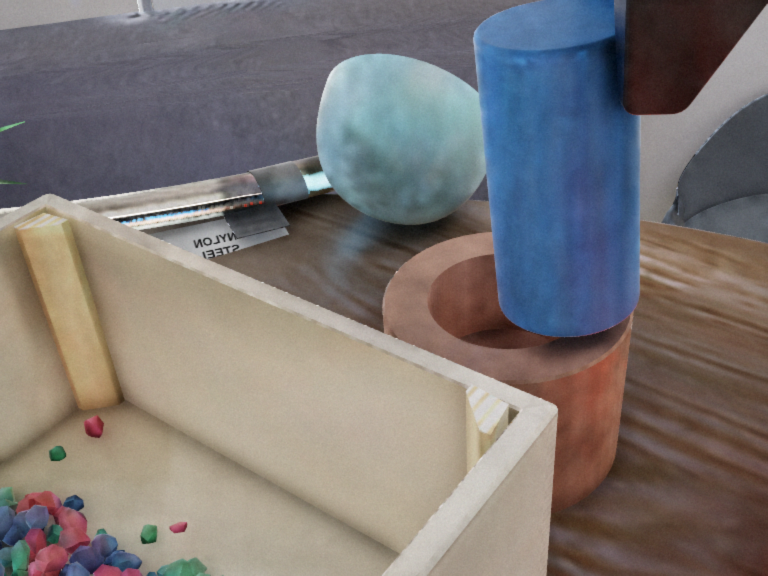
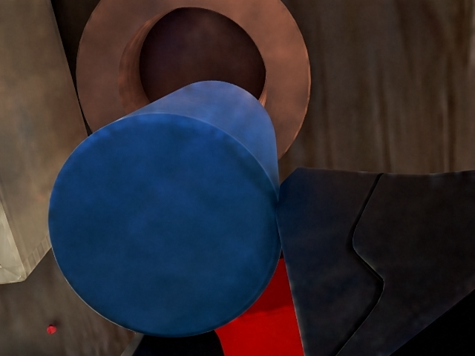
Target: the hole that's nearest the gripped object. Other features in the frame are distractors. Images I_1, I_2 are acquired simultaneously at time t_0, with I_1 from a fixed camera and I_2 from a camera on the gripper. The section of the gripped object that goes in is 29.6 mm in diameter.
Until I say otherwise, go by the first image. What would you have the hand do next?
Swing the gripped object's tail end 6 degrees right and 3 degrees towards the camera, pivoting on its leading end. Shift the gripped object 13 mm left and 4 mm away from the camera. Then push it straight in.
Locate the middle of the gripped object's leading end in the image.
(568, 297)
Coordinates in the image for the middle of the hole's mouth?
(505, 298)
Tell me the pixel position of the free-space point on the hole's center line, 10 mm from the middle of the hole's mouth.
(506, 261)
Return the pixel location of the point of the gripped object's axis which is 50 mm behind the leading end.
(556, 74)
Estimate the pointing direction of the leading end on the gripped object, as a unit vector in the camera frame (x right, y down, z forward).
[0.15, 0.83, 0.54]
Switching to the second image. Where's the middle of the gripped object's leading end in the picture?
(212, 144)
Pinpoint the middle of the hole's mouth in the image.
(192, 85)
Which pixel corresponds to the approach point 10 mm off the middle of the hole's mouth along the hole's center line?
(186, 94)
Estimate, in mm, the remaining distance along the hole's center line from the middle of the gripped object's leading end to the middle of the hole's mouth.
4 mm
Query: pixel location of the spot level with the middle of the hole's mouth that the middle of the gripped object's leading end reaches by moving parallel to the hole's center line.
(214, 139)
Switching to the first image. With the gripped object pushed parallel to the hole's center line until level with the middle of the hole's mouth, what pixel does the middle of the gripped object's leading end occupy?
(567, 311)
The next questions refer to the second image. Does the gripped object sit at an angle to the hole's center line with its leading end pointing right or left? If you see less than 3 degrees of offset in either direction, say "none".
none
